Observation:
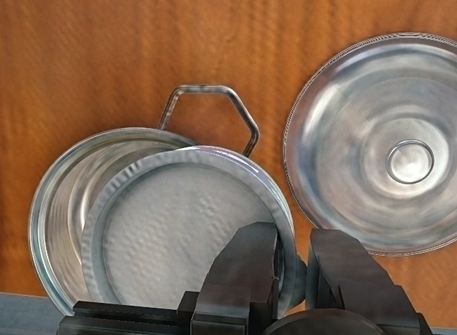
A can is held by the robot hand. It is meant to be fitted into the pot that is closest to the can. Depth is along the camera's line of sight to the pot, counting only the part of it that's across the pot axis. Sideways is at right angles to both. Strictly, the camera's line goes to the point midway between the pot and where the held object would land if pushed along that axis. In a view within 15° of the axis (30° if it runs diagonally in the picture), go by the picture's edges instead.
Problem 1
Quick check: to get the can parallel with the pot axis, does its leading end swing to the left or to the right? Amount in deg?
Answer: Left, 5°
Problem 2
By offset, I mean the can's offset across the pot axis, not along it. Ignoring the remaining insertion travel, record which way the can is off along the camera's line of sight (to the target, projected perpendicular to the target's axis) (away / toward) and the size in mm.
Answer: Toward, 25.8 mm
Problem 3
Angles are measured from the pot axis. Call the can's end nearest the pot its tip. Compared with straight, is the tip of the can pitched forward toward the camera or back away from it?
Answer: The tip is pitched back away from the camera.
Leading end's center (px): (204, 234)
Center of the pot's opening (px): (143, 250)
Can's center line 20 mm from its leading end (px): (193, 251)
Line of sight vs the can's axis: 19°
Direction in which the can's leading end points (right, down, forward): [0.16, -0.12, 0.98]
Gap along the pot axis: 13.1 mm
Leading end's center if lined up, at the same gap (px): (133, 265)
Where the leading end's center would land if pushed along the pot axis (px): (210, 221)
